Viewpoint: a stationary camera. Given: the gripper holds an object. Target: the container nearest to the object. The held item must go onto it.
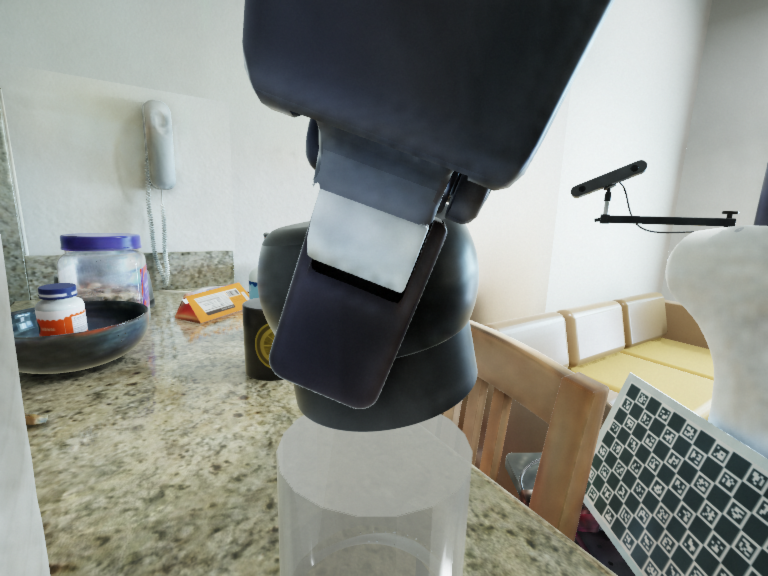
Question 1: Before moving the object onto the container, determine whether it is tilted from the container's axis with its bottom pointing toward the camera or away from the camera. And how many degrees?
Away, 3°

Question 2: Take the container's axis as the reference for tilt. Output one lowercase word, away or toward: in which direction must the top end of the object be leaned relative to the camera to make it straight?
away

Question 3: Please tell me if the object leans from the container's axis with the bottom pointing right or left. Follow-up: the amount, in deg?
Right, 10°

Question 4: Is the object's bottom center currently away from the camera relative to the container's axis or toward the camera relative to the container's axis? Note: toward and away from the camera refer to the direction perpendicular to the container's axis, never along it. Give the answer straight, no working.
Away

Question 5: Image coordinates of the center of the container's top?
(375, 441)

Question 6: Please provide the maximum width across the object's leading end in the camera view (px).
182 px

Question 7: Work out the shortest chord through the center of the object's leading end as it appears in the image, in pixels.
87 px

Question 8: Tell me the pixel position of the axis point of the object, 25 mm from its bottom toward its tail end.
(371, 287)

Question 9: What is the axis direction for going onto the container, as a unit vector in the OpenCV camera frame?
[-0.03, 0.98, 0.19]

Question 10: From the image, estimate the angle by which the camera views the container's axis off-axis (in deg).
57°

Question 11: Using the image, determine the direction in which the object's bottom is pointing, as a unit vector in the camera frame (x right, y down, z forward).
[0.15, 0.96, 0.24]

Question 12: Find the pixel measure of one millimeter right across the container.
4.5

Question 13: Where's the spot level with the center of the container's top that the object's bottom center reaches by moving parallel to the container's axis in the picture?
(385, 399)
